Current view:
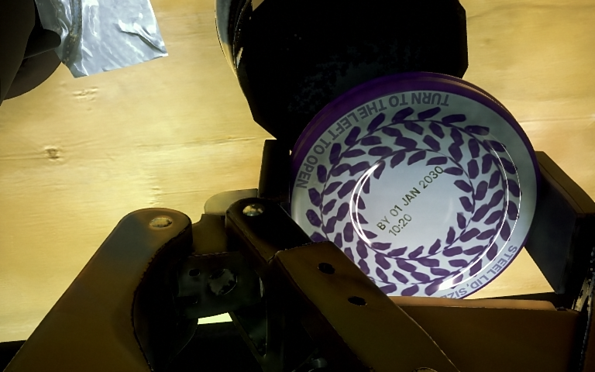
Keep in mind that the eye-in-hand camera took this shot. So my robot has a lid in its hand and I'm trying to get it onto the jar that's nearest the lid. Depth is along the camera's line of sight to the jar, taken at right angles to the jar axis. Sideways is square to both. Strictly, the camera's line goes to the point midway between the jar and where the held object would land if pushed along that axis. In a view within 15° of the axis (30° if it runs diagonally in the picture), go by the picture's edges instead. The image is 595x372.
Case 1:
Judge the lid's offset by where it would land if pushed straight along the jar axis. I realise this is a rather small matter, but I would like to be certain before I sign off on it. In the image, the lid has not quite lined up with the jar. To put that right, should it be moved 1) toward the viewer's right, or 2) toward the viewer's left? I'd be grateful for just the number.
2
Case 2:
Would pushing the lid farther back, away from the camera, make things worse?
Yes
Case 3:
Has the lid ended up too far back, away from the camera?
Yes
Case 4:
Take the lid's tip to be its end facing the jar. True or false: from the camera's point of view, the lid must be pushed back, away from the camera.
False
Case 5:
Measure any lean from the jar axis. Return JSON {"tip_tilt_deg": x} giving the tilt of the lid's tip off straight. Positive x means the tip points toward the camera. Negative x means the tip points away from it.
{"tip_tilt_deg": -15}
